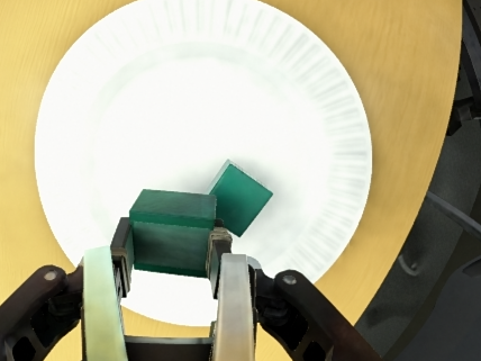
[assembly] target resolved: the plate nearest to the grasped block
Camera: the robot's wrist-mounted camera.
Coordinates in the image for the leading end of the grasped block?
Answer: (178, 219)
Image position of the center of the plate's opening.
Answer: (192, 169)
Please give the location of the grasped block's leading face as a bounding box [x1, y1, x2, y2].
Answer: [142, 187, 217, 249]
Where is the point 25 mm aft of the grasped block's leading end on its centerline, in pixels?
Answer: (171, 245)
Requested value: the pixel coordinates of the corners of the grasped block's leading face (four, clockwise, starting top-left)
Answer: (142, 187), (217, 194), (210, 249), (145, 242)
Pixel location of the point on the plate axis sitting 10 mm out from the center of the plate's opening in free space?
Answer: (191, 172)
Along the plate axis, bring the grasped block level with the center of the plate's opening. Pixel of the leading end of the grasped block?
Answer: (181, 210)
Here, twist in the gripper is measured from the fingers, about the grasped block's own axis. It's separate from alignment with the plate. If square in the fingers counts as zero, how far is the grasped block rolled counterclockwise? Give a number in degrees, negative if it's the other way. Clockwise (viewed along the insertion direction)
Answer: 0.0
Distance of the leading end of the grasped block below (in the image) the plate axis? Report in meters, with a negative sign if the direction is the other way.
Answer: 0.0263
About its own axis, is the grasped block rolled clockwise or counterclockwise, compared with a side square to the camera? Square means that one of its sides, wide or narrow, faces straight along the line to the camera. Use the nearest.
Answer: counterclockwise
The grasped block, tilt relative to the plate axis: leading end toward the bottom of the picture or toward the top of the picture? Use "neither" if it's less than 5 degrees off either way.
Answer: up
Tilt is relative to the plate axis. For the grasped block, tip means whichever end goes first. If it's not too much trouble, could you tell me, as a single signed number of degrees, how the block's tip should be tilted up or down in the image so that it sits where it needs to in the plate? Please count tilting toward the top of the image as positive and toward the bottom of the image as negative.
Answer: -10.5°
